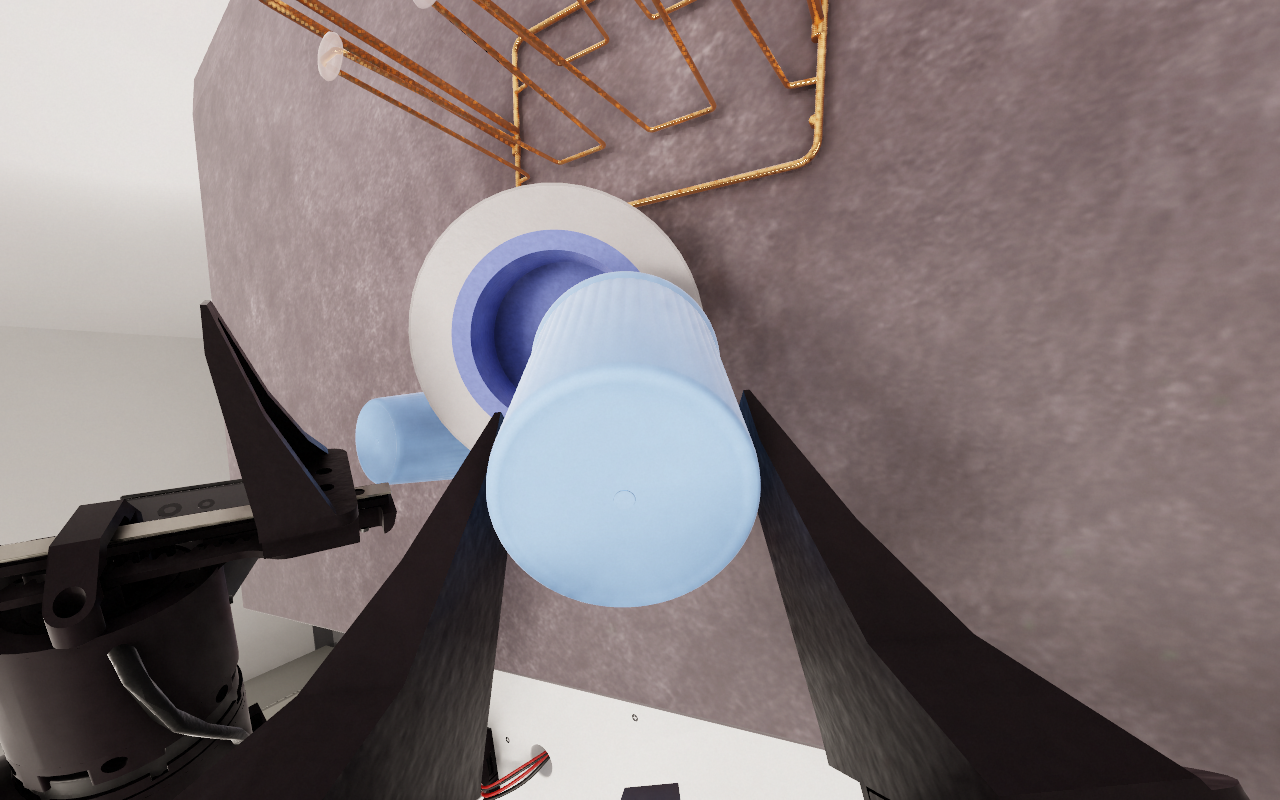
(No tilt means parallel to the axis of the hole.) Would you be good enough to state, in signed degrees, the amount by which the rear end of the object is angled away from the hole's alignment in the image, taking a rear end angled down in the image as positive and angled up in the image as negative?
+9°

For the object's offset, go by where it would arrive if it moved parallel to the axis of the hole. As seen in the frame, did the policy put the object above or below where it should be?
Below

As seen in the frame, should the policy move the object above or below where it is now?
Above

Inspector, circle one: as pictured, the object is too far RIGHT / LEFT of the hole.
Right
